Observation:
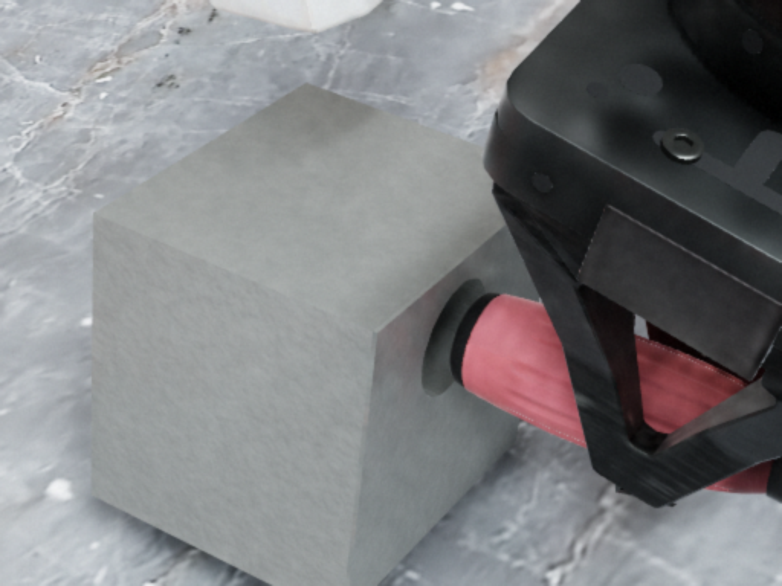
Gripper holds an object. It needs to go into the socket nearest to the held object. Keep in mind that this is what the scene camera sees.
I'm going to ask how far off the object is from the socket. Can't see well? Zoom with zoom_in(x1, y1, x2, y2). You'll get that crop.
zoom_in(360, 120, 740, 500)
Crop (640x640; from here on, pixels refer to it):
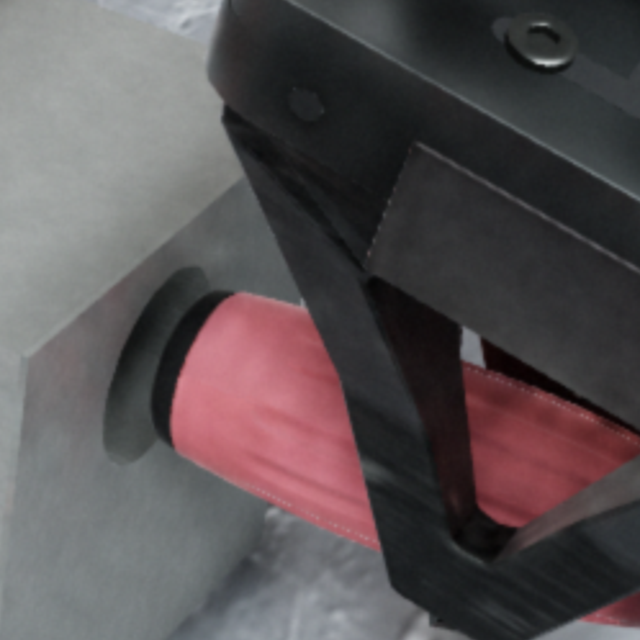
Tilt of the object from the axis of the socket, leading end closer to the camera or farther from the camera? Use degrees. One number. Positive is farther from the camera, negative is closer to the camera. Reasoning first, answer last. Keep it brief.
If it were straight, the object would be seen about 70° from end-on
It's seen about 70° from end-on
Its tail end leans 70 - 70 = 0°
Final answer: 0
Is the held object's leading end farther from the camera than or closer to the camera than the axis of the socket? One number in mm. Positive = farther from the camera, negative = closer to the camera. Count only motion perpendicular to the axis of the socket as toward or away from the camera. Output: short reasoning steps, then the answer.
Leading end at [178, 360], socket at [157, 366]
Gap along the axis ≈ 2.5 mm
Pushed straight in, it lands at [159, 352]
Its miss has a component of 4.4 px closer to the camera
Scale that way ≈ 3.13 px/mm
Offset = 4.4 / 3.13 = 1.4 mm
Final answer: -1.4
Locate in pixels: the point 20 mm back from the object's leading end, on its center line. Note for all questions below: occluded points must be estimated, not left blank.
[337, 423]
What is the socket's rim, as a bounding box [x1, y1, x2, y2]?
[103, 265, 210, 466]
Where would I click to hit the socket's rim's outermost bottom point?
[116, 465]
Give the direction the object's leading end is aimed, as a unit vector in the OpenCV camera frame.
[-0.86, -0.34, 0.39]
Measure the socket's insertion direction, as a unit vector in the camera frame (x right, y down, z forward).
[-0.85, -0.35, 0.39]
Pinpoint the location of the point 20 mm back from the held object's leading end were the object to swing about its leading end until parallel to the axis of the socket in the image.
[336, 425]
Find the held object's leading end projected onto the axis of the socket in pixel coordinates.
[176, 374]
